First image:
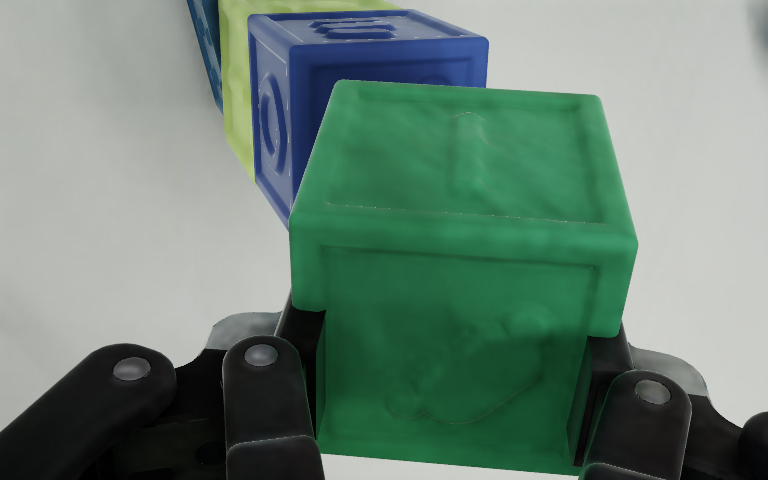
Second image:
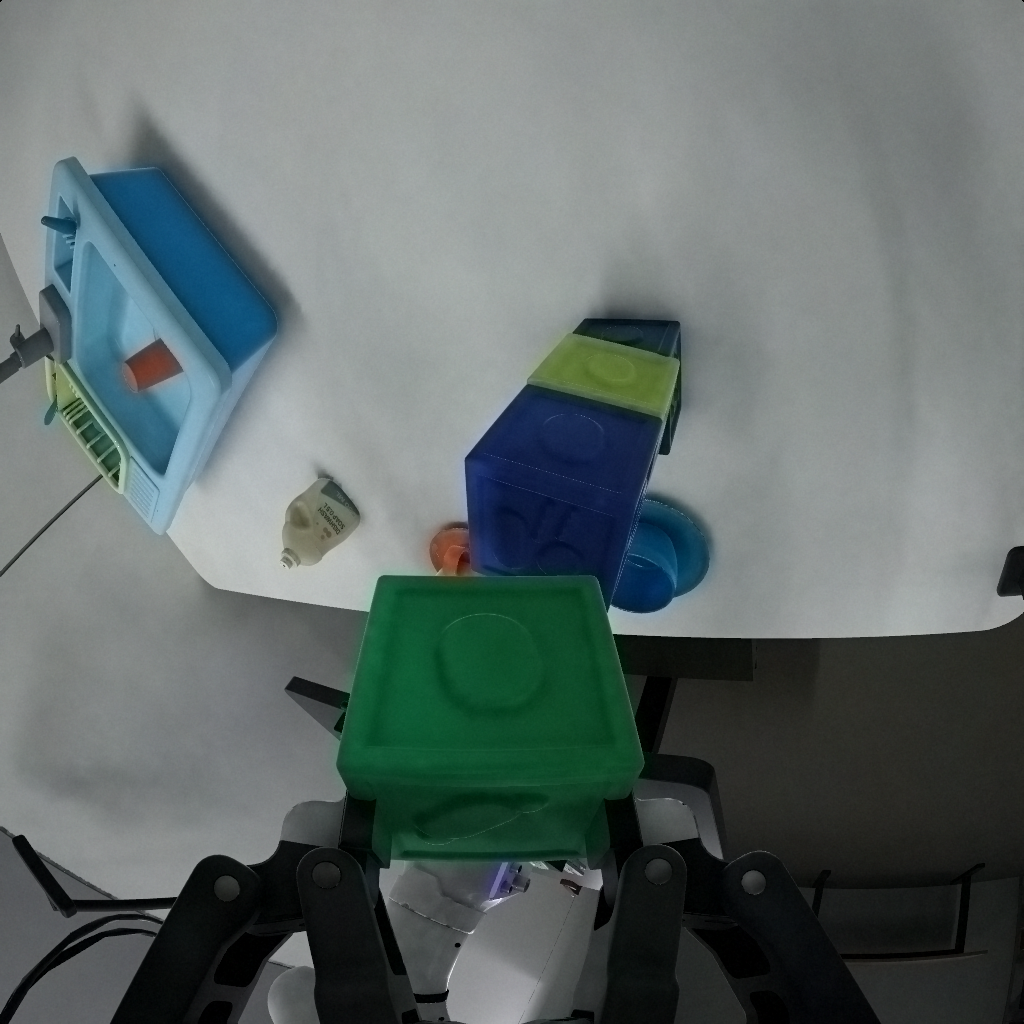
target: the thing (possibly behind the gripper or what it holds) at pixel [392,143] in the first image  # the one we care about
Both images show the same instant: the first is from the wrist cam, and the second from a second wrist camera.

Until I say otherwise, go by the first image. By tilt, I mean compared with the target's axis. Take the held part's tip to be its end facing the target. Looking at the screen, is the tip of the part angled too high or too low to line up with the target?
Too high
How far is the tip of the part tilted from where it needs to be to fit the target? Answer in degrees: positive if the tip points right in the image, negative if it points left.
+25°
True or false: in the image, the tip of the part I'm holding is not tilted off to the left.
True
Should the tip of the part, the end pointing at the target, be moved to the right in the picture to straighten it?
No
